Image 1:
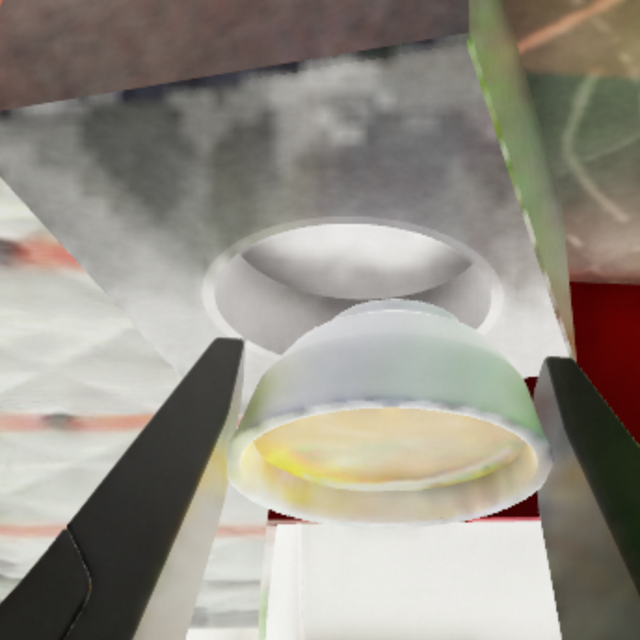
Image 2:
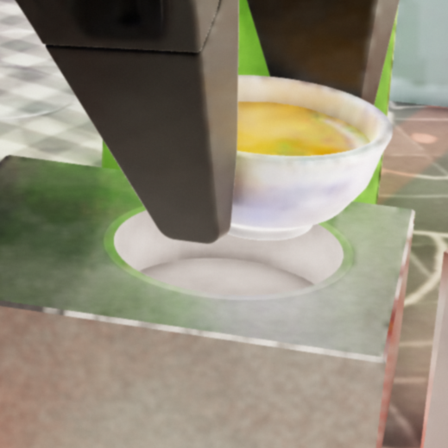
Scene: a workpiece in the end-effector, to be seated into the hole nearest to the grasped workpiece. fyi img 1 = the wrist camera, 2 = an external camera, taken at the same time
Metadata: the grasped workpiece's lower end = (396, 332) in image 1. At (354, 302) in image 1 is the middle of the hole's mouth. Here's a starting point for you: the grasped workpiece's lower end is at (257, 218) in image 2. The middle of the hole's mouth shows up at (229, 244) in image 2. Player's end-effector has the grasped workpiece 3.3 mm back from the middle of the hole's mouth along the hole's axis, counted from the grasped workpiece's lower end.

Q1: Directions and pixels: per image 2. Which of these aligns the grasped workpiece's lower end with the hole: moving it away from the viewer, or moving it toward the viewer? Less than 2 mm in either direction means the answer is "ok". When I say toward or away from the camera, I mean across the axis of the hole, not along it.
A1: toward
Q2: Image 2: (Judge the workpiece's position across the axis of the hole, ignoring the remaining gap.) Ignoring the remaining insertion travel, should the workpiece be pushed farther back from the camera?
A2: No.
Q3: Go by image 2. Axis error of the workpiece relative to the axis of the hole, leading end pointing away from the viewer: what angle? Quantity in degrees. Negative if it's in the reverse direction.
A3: 0.5
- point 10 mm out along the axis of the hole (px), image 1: (349, 370)
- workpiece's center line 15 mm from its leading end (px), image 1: (391, 441)
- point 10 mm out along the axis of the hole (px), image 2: (233, 189)
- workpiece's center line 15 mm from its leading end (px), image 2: (265, 135)
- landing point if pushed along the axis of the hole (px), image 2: (256, 235)
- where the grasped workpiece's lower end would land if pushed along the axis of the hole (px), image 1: (396, 310)
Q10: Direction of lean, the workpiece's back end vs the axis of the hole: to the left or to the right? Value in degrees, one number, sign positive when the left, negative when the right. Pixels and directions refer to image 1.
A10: 0.1
